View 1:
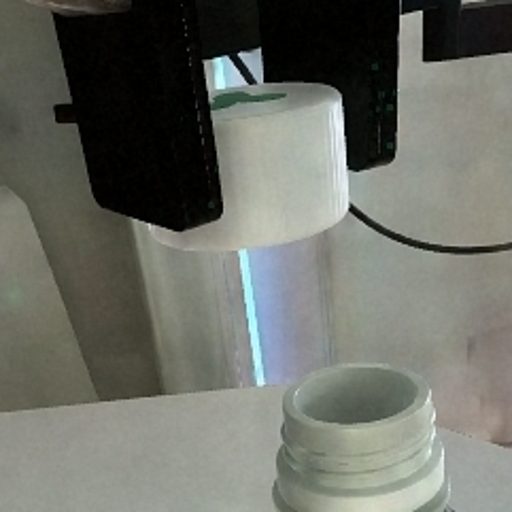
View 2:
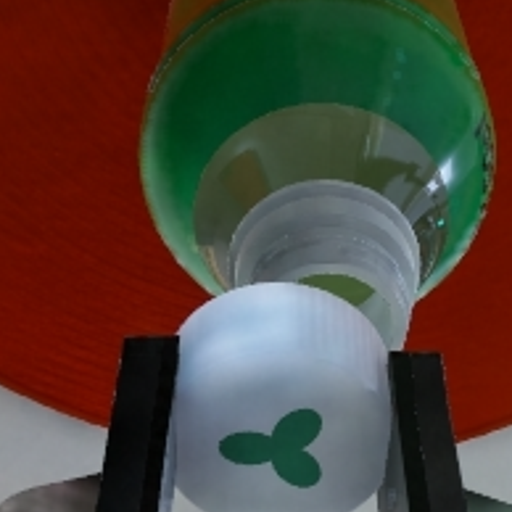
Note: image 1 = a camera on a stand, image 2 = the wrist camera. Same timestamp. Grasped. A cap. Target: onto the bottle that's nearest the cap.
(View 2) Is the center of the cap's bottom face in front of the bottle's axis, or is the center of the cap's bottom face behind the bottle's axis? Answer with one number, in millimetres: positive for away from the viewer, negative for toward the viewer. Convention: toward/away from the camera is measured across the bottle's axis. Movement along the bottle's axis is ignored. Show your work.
View 2: leading end at (278, 374), bottle at (328, 330)
View 1: leading end at (249, 221), bottle at (355, 393)
Let g be the gap along the axis, d the offset away from view 2's camera, and s the offset to the right in view 2
s ≈ -7.5 mm
In view 2 it looks 5.6 mm out along the axis: 0.56 g + 0.83 d + 0.03 s = 5.6
In view 1 it looks 26.8 mm out along the axis: 0.9 g - 0.28 d + 0.34 s = 26.8
Solving: g = 28.8 mm, d = -12.4 mm
=> -12.4
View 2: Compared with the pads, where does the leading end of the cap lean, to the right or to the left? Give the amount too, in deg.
0°
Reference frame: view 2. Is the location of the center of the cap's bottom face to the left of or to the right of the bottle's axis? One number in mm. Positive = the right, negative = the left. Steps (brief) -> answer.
Leading end at (278, 374), bottle at (328, 330)
Gap along the axis ≈ 28.7 mm
Pushed straight on, it lands at (278, 263)
Its miss has a component of 48.1 px to the left
Scale that way ≈ 6.43 px/mm
Offset = 48.1 / 6.43 = 7.5 mm
=> -7.5
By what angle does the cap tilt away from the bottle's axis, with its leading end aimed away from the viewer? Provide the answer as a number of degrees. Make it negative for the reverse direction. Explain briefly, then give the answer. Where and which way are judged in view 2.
If it were straight, the cap would be seen about 36° from end-on
It's seen about 36° from end-on
Its back end leans 36 - 36 = 0°
=> 0
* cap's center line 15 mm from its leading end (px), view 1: (235, 110)
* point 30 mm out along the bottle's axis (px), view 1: (344, 207)
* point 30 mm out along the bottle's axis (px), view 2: (334, 449)
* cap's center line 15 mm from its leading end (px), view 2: (278, 443)
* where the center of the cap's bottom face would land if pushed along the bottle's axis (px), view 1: (271, 394)
